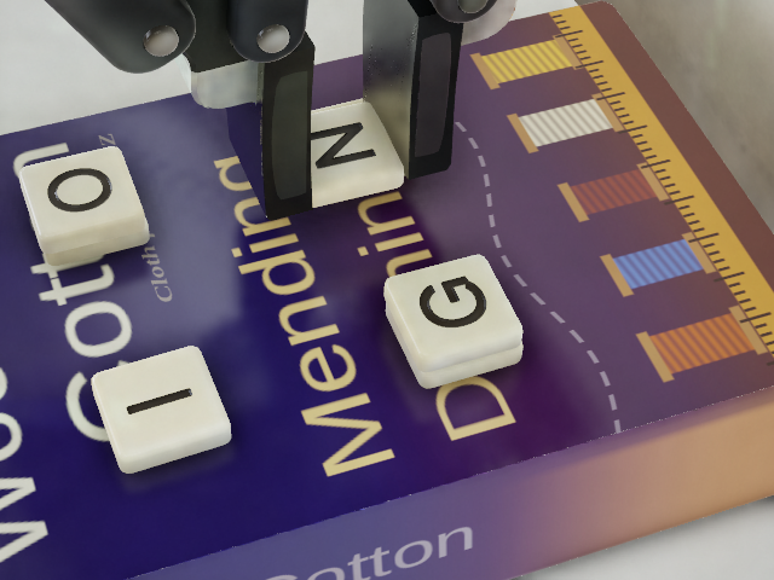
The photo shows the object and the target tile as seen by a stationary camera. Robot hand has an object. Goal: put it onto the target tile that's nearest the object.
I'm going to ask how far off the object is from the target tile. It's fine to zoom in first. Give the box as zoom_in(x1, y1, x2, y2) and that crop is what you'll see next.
zoom_in(200, 0, 570, 370)
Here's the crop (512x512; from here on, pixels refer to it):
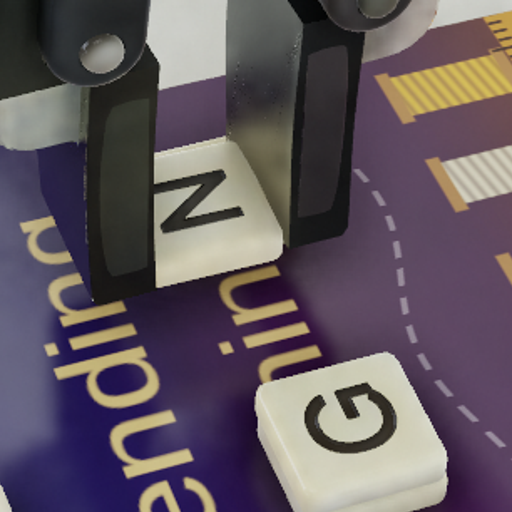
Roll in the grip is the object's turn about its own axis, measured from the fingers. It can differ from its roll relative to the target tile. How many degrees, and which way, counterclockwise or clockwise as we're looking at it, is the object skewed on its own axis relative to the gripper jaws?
3 degrees clockwise
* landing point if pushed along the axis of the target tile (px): (192, 257)
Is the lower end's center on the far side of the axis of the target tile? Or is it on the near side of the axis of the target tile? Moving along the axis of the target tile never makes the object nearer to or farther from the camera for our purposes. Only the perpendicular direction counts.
near side
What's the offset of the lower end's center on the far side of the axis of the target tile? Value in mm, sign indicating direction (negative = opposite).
-14
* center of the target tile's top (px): (214, 186)
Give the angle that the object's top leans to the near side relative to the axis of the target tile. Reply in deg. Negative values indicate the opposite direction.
1
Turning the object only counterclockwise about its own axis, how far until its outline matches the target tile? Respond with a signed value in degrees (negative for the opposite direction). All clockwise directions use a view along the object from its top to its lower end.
1
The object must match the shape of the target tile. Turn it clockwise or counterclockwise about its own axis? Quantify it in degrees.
1 degree counterclockwise
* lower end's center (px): (192, 223)
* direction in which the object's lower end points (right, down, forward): [-0.04, 0.62, 0.78]
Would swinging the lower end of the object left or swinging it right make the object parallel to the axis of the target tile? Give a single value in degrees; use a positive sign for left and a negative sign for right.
0
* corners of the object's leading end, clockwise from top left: (101, 188), (237, 158), (285, 258), (145, 292)
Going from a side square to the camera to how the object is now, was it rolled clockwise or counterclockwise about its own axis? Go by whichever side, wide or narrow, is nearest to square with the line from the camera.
counterclockwise
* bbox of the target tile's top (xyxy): [126, 125, 305, 251]
